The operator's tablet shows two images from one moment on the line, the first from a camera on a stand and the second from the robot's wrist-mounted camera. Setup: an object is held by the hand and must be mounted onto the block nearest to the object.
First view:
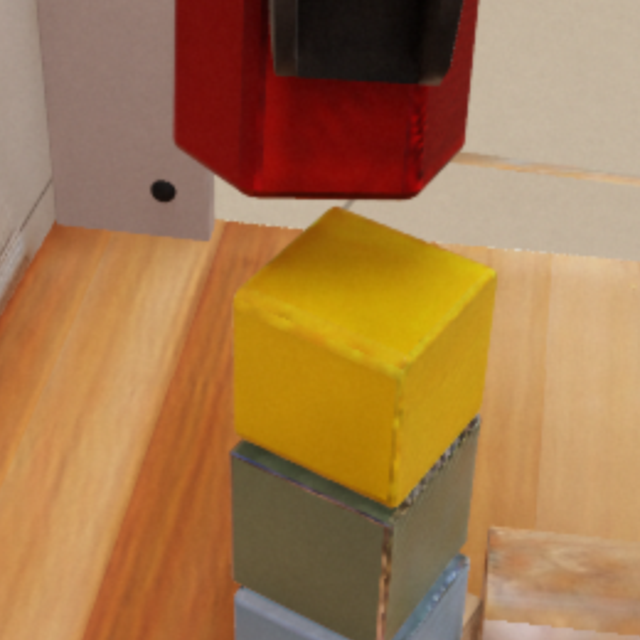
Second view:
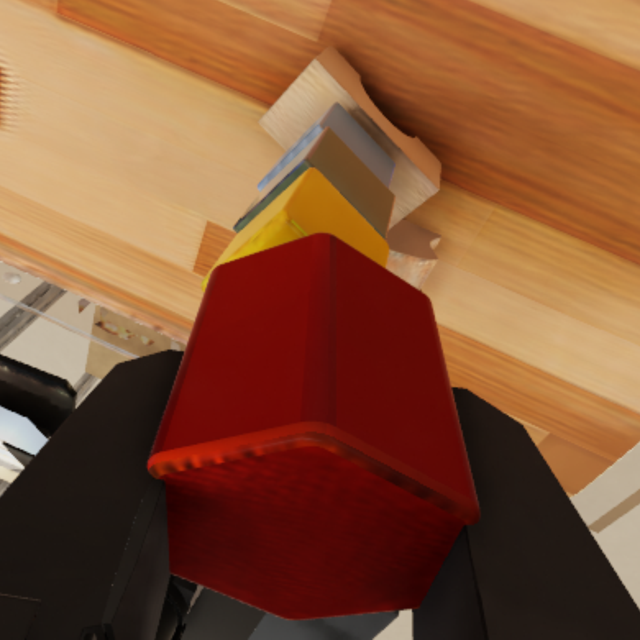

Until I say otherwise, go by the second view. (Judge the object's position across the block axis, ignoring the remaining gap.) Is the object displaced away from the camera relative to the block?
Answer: No
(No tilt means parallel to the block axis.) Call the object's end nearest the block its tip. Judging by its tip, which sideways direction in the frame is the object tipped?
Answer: Left
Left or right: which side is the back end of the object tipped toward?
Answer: Right
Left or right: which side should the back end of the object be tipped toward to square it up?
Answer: Left
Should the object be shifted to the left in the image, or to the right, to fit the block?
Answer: It should be shifted to the left.
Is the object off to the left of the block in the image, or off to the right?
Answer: It's off to the right.
